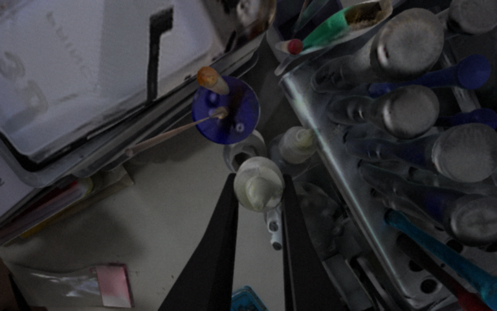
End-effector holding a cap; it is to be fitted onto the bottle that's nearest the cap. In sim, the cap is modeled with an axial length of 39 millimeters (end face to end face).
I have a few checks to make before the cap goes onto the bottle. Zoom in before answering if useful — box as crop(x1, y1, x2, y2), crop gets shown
crop(190, 110, 330, 250)
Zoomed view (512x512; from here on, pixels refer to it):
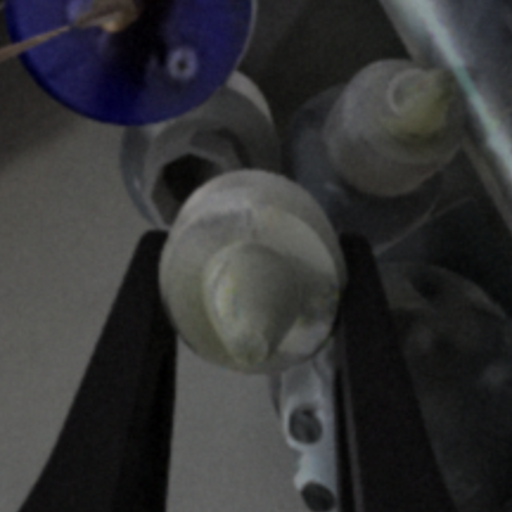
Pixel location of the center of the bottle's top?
(191, 194)
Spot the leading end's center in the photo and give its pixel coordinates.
(252, 249)
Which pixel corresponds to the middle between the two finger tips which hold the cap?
(255, 245)
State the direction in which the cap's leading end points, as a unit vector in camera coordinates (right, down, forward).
[0.07, -0.13, 0.99]
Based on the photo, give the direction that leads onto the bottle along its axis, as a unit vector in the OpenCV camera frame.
[0.06, -0.20, 0.98]
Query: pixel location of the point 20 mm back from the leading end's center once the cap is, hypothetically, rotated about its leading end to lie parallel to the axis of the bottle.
(250, 300)
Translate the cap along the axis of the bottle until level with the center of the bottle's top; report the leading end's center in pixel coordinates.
(255, 187)
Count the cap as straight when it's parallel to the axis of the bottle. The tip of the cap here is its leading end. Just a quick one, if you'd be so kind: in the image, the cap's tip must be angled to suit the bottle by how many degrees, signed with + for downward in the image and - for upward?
-4°
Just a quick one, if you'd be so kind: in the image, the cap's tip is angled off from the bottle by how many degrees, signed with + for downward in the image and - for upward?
+4°
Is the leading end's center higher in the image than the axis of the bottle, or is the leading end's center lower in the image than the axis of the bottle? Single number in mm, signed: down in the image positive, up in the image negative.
-1.4
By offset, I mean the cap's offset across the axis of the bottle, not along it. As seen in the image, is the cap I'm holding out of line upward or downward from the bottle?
upward
